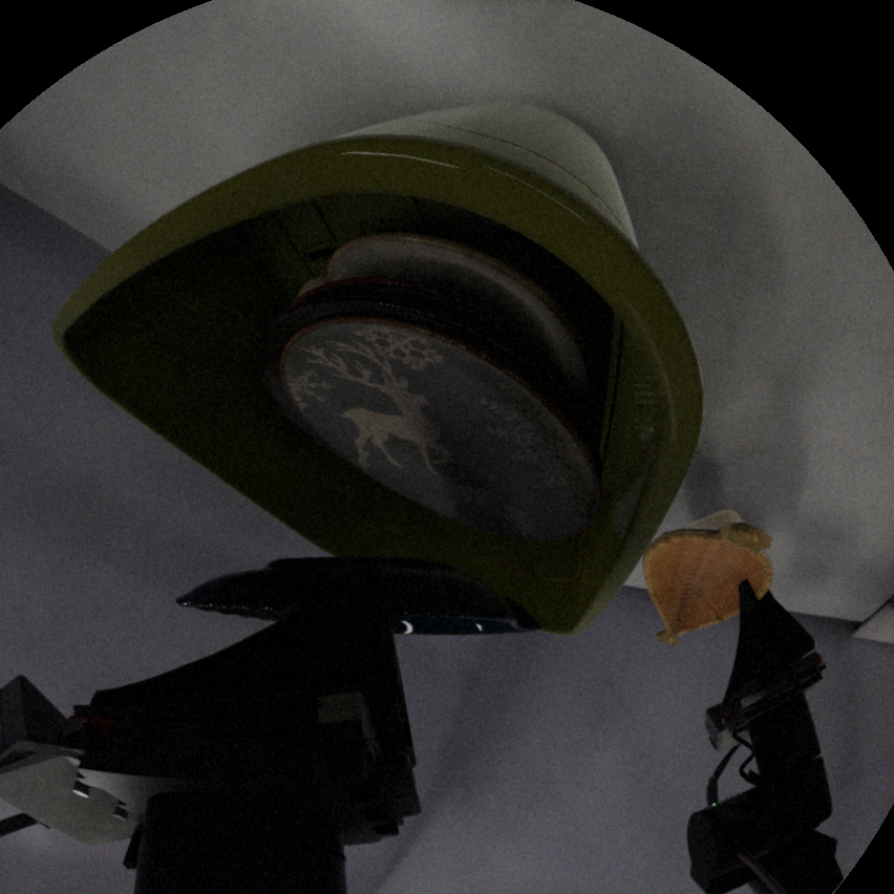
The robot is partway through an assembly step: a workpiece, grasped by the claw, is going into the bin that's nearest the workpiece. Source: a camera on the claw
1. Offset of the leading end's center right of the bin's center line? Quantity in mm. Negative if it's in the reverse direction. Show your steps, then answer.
Leading end at [388, 575], bin at [371, 529]
Gap along the axis ≈ 20.9 mm
Pushed straight in, it lands at [401, 545]
Its miss has a component of 33.7 px right
Scale that way ≈ 1.64 px/mm
Offset = 33.7 / 1.64 = 20.5 mm
Final answer: 20.5
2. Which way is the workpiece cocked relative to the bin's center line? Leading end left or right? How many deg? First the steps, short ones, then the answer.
Leading end at [388, 575]
10 mm back along its center line: [387, 592]
If it were straight, that would be at [381, 590]
The difference has a component of 5.6 px right
At about 1.64 px/mm, that's 5.6 / 1.64 = 3.4 mm
Its back end leans asin(3.4 / 10) = 20° that way, so its leading end points left
Final answer: left, 20 deg
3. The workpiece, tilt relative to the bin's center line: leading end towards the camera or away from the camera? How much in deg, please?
away, 5 deg
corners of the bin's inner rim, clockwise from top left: [44, 345], [747, 170], [569, 639], [339, 561]
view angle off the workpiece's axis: 79 deg
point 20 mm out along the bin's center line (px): [358, 559]
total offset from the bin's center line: 22.2 mm
